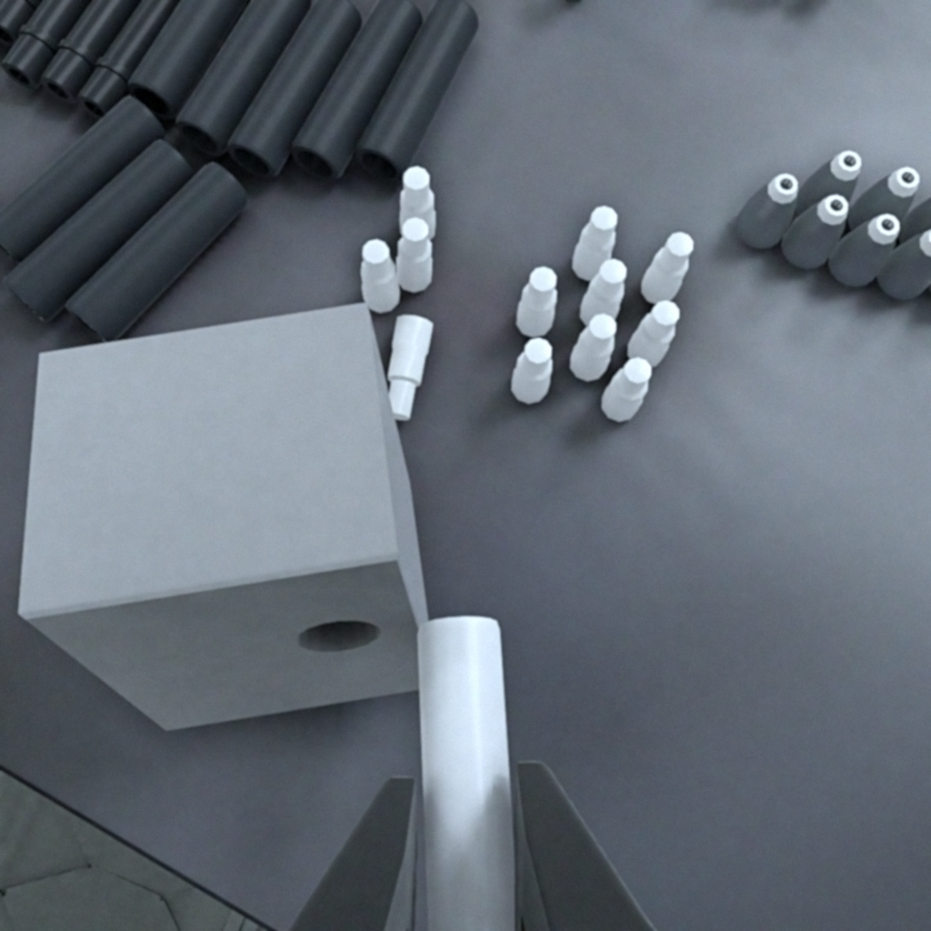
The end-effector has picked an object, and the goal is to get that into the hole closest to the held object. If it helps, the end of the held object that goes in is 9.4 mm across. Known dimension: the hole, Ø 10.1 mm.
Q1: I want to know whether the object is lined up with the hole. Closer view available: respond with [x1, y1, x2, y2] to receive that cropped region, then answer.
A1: [140, 351, 720, 931]
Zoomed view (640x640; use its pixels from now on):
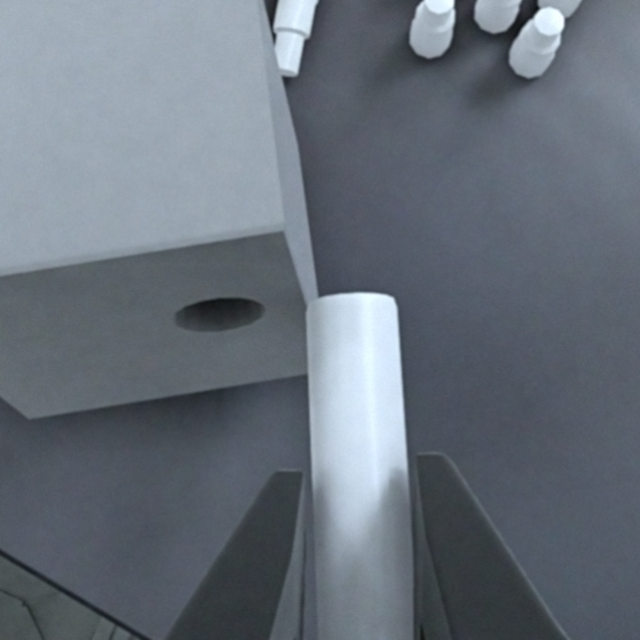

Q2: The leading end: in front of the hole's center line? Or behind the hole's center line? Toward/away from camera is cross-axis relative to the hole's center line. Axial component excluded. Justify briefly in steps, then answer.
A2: Leading end at [351, 302], hole at [219, 315]
Gap along the axis ≈ 2.6 mm
Pushed straight in, it lands at [347, 278]
Its miss has a component of 19.4 px toward the viewer
Scale that way ≈ 3.4 px/mm
Offset = 19.4 / 3.4 = 5.7 mm
Final answer: in front

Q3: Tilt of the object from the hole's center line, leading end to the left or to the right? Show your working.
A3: Leading end at [351, 302]
20 mm back along its center line: [361, 503]
If it were straight, that would be at [380, 497]
The difference has a component of 18.0 px to the left
At about 10.27 px/mm, that's 18.0 / 10.27 = 1.8 mm
Its tail end leans asin(1.8 / 20) = 5° that way, so its leading end points to the right
Final answer: right

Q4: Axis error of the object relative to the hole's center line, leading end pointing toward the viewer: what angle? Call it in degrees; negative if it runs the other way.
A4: 10

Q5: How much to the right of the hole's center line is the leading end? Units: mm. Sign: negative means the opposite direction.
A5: 14.2
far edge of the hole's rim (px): [223, 331]
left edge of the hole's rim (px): [172, 321]
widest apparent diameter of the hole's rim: 93 px
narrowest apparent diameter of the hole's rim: 33 px
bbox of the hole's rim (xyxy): [173, 297, 265, 332]
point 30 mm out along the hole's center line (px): [244, 609]
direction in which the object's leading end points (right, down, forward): [-0.05, -0.94, 0.35]
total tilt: 11°
